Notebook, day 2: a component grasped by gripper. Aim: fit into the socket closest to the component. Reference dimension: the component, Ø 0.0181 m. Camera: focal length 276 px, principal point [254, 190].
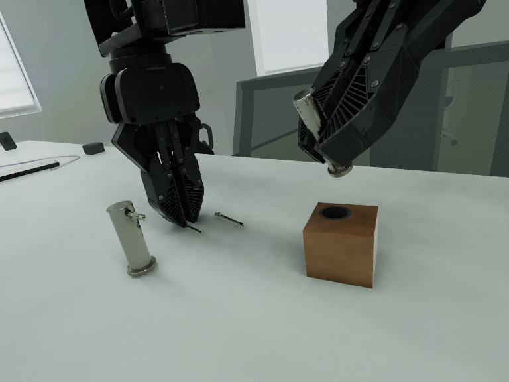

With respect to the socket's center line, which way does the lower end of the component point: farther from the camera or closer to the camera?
farther
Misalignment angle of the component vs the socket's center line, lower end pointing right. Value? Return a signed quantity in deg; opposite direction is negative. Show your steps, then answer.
Lower end at [341, 169]
50 mm back along its center line: [311, 112]
If it were straight, that would be at [339, 96]
The difference has a component of 27.6 px left
At about 1.62 px/mm, that's 27.6 / 1.62 = 17.0 mm
Its top leans asin(17.0 / 50) = 20° that way, so its lower end points right
So: 20
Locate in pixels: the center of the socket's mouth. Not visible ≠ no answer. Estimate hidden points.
[334, 212]
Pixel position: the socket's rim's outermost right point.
[348, 212]
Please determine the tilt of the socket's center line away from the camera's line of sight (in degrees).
62°
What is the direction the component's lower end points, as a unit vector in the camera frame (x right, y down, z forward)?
[0.53, 0.67, 0.52]
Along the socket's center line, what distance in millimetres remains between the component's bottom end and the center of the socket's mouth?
35.1 mm
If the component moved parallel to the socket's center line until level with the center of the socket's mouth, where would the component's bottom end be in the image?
[342, 212]
